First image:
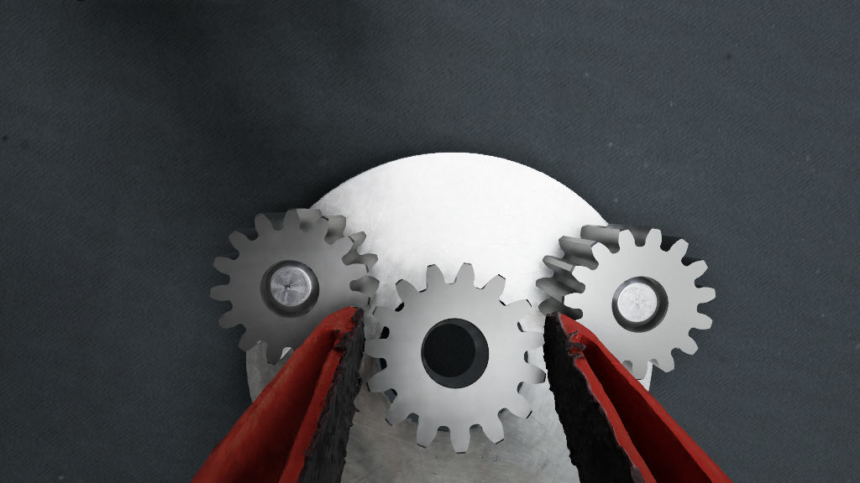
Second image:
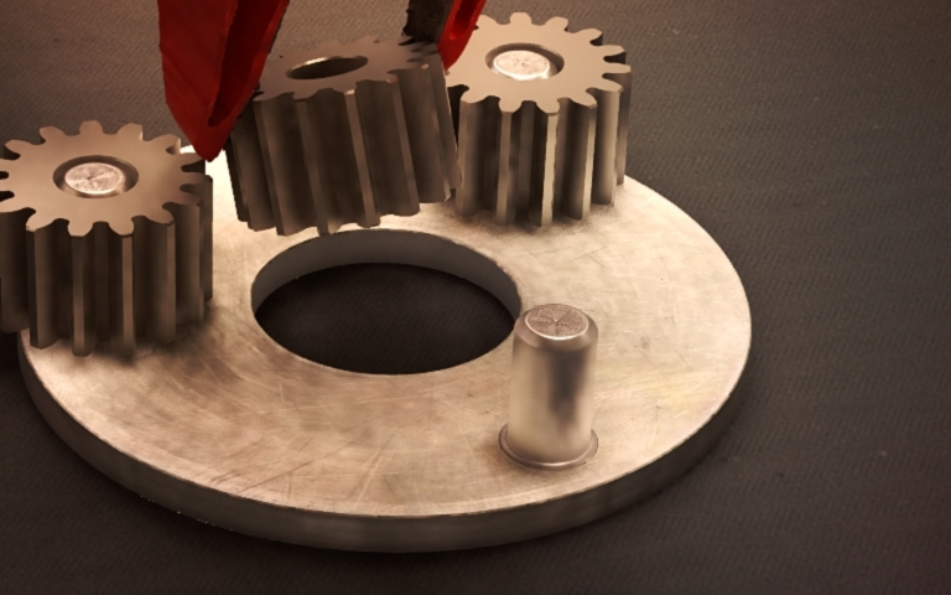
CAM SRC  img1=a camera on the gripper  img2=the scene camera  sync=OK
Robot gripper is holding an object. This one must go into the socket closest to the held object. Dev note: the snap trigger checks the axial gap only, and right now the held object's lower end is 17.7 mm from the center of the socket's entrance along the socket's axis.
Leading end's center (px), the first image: [449, 350]
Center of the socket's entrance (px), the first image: [452, 358]
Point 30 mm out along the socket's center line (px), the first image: [461, 400]
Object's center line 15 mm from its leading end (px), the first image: [452, 351]
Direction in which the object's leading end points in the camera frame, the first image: [0.00, 0.24, 0.97]
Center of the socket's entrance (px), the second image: [385, 299]
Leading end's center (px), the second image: [350, 199]
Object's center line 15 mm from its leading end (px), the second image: [336, 122]
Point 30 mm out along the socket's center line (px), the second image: [390, 160]
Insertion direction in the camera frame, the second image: [-0.04, 0.84, 0.53]
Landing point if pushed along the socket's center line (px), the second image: [348, 280]
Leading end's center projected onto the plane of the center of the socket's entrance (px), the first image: [445, 331]

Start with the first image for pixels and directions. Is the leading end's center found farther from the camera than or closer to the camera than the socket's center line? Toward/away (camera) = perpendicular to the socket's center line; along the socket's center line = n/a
Closer

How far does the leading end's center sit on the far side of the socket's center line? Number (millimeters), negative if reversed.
-9.6

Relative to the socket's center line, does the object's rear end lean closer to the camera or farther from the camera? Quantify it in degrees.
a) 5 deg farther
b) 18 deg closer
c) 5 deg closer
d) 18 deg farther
b

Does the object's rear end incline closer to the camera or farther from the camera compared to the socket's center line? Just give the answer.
Closer
